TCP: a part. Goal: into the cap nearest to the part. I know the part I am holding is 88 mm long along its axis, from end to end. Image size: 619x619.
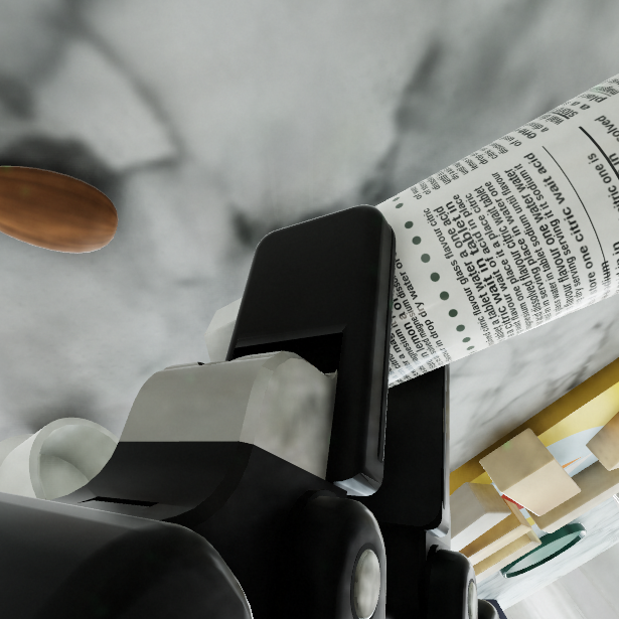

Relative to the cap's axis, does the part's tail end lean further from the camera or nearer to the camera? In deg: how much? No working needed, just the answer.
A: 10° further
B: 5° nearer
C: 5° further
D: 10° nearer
D
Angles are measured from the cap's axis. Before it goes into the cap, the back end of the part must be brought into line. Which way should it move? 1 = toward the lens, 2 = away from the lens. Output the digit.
2
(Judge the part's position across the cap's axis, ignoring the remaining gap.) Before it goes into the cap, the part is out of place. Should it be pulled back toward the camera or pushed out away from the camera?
Pushed out
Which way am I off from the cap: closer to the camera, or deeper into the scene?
Closer to the camera.
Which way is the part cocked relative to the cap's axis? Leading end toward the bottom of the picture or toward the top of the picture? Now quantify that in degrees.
Up, 10°
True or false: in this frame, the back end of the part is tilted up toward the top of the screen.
False
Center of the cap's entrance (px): (94, 477)
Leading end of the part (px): (244, 366)
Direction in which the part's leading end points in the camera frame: [-0.86, 0.43, 0.28]
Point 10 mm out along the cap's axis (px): (130, 450)
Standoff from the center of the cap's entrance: 39.8 mm
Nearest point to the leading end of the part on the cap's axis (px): (245, 364)
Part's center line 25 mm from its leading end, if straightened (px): (349, 288)
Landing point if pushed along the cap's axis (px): (90, 481)
